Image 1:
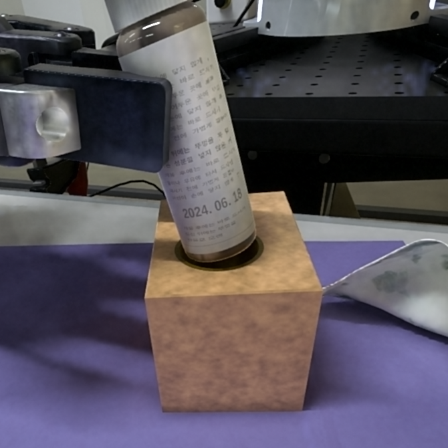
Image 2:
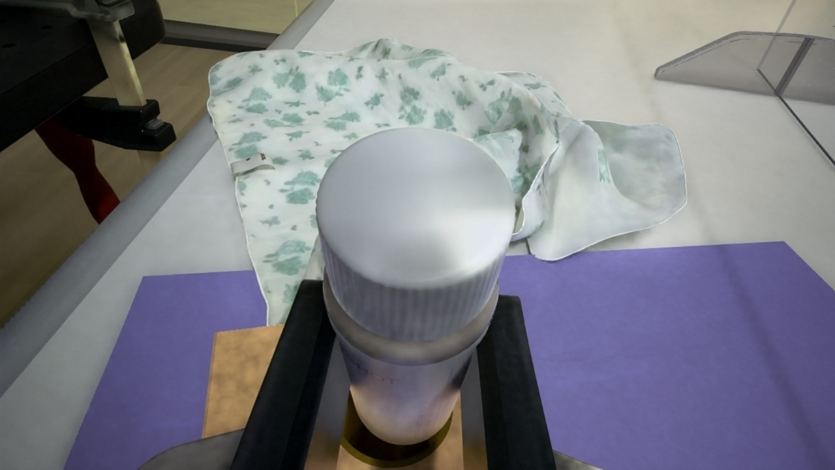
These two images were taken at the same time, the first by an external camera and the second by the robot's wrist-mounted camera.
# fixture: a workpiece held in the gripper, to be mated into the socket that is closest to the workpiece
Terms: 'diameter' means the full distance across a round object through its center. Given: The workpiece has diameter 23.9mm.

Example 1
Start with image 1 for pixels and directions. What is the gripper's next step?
Swing the workpiece's top 14° right and 4° closer to the camera, pivoting on its bottom. Move the workpiece 3 mm farther from the camera. Then push it straight in.
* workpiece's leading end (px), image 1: (221, 245)
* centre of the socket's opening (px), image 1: (218, 247)
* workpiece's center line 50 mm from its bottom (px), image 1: (173, 78)
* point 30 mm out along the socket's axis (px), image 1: (217, 156)
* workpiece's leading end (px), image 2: (404, 393)
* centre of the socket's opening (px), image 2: (391, 403)
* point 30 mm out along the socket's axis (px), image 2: (395, 329)
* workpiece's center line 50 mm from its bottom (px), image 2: (409, 307)
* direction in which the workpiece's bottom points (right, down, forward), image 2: [-0.04, 0.54, 0.84]
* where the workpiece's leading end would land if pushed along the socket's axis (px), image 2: (403, 398)
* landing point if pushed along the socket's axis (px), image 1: (221, 251)
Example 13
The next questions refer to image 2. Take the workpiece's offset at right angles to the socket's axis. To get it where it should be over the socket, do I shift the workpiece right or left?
left
